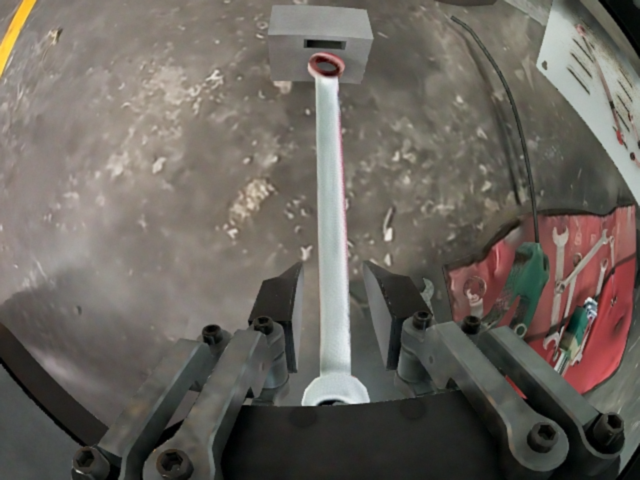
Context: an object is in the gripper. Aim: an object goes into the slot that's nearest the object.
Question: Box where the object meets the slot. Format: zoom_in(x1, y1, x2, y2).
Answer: zoom_in(250, 20, 400, 170)
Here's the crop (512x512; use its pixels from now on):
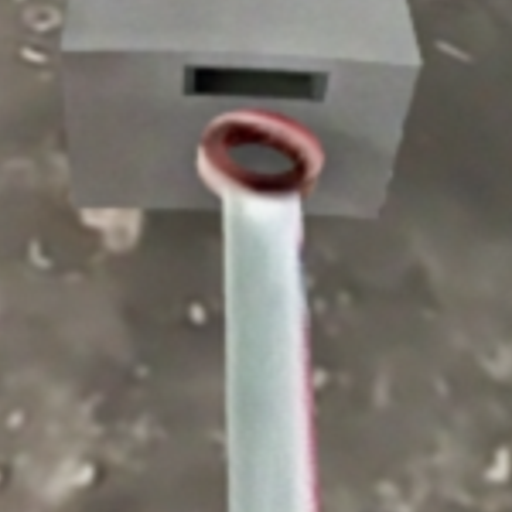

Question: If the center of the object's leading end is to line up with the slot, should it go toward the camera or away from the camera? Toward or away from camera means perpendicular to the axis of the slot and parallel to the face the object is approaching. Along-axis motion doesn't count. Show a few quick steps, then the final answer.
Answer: Leading end at [257, 121], slot at [255, 83]
Gap along the axis ≈ 5.7 mm
Pushed straight in, it lands at [256, 104]
Its miss has a component of 21.2 px away from the camera
Scale that way ≈ 3.68 px/mm
Offset = 21.2 / 3.68 = 5.8 mm
Final answer: toward

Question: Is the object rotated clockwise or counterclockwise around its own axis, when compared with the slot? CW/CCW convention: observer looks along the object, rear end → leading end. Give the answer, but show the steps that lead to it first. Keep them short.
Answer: Across its leading end, its midline runs from [230, 118] to [284, 124]
Matched to the slot, that would run from [230, 120] to [285, 122]
So it's rolled about 5° clockwise
Final answer: clockwise

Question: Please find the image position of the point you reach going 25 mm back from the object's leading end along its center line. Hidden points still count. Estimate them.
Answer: [262, 204]

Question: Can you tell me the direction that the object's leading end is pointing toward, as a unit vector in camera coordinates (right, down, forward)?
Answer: [-0.02, -0.97, 0.25]

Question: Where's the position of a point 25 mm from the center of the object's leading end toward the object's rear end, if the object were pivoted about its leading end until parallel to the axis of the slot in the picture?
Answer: [262, 204]

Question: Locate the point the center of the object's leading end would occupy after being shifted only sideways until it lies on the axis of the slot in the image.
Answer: [256, 99]
